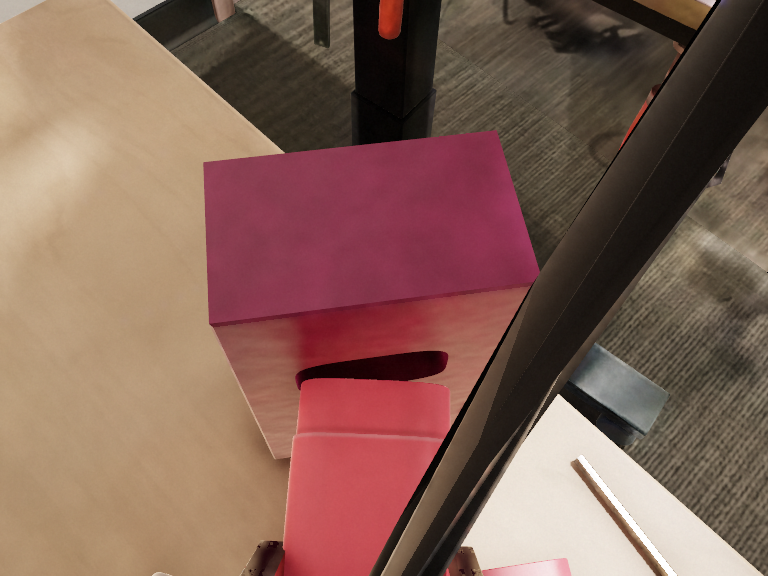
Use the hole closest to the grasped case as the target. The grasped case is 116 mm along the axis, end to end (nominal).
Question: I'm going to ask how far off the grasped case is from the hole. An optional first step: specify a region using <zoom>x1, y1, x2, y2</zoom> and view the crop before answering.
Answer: <zoom>160, 206, 530, 576</zoom>
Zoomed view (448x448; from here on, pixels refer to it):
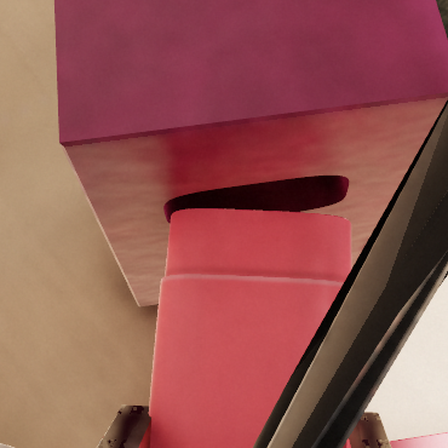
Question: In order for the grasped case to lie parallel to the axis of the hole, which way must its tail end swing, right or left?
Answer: Right
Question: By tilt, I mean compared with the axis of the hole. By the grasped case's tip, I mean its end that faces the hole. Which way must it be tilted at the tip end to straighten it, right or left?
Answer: left
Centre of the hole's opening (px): (257, 201)
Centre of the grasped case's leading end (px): (261, 224)
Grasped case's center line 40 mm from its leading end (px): (251, 412)
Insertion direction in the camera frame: [-0.15, -0.87, 0.47]
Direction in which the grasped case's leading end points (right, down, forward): [0.04, -0.88, 0.47]
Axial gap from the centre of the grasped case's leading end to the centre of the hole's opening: 5.8 mm
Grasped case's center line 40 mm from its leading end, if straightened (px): (290, 409)
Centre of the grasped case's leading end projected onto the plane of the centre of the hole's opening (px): (257, 201)
